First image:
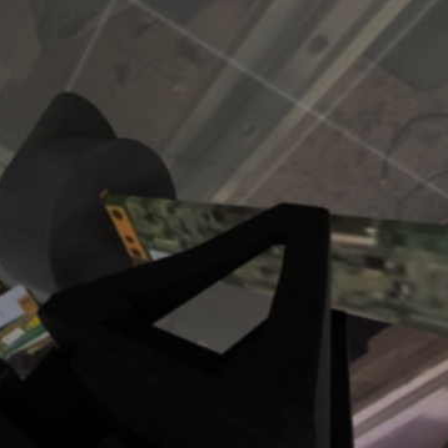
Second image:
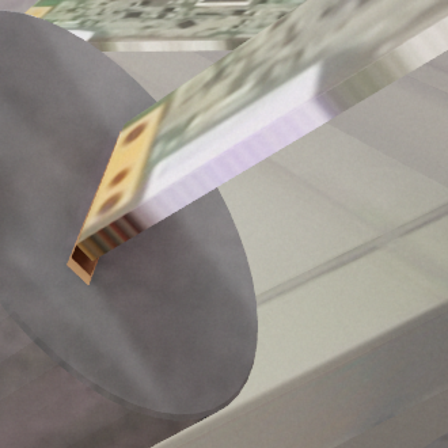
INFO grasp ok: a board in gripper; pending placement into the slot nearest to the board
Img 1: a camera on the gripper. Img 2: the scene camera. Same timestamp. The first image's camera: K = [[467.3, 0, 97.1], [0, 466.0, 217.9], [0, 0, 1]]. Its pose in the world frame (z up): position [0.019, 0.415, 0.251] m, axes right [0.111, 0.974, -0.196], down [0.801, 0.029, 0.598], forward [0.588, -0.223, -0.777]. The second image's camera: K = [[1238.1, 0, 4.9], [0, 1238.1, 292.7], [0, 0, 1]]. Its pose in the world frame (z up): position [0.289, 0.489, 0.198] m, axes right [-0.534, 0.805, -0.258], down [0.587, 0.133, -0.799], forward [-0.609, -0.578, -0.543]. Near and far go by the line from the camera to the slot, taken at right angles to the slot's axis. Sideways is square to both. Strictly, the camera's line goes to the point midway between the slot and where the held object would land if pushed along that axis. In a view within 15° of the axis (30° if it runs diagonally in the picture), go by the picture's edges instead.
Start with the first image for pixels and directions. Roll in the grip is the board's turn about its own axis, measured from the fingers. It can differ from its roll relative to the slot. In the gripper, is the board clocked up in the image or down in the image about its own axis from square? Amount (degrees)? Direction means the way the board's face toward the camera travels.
0°
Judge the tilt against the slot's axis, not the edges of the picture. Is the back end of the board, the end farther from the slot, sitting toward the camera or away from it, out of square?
Away from it
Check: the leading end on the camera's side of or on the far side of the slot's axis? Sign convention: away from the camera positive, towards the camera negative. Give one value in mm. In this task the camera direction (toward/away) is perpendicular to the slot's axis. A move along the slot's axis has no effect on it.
-1.9
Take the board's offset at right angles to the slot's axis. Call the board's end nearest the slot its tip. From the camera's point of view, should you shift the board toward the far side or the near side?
The far side
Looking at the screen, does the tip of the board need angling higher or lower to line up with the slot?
Higher
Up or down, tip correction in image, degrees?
Up 2°
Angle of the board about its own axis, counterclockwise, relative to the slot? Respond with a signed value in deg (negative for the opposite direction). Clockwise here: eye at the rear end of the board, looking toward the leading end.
1
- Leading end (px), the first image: [120, 229]
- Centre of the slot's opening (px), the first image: [121, 229]
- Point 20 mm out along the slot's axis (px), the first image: [155, 237]
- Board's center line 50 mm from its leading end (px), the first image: [223, 247]
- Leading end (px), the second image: [107, 189]
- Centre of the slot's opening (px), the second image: [105, 202]
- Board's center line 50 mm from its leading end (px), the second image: [362, 27]
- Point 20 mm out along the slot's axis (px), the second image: [194, 139]
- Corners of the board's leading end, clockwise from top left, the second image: [121, 125], [135, 140], [92, 261], [76, 244]
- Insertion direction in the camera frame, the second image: [-0.65, 0.46, 0.60]
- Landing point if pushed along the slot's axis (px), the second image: [102, 193]
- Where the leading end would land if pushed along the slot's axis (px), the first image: [118, 228]
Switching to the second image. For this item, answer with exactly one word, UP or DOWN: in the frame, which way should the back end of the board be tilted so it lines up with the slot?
UP
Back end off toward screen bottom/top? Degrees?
Toward screen bottom, 3°
